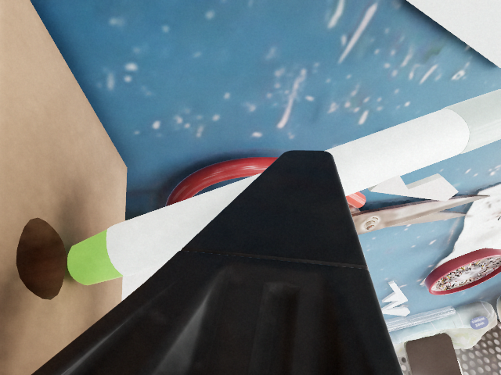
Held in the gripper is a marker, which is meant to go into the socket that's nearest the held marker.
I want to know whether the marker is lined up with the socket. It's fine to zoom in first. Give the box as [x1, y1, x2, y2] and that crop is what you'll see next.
[0, 105, 270, 375]
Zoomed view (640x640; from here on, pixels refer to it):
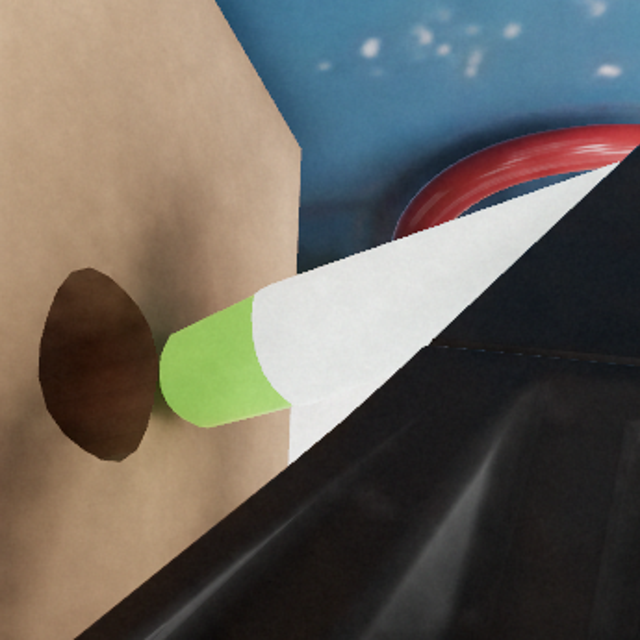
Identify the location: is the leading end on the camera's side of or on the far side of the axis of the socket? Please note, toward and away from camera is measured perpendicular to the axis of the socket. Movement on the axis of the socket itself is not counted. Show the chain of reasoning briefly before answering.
Leading end at [183, 382], socket at [105, 363]
Gap along the axis ≈ 2.1 mm
Pushed straight in, it lands at [161, 387]
Its miss has a component of 51.8 px away from the camera
Scale that way ≈ 6.18 px/mm
Offset = 51.8 / 6.18 = 8.4 mm
=> far side
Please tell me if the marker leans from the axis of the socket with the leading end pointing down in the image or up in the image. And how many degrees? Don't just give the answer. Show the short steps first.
Leading end at [183, 382]
30 mm back along its center line: [475, 277]
If it were straight, that would be at [486, 315]
The difference has a component of 39.4 px up in the image
At about 10.01 px/mm, that's 39.4 / 10.01 = 3.9 mm
Its rear end leans asin(3.9 / 30) = 7° that way, so its leading end points down in the image
=> down, 7 degrees
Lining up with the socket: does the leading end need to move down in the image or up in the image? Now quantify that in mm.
up, 3.3 mm
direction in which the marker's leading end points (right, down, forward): [-0.94, 0.34, -0.07]
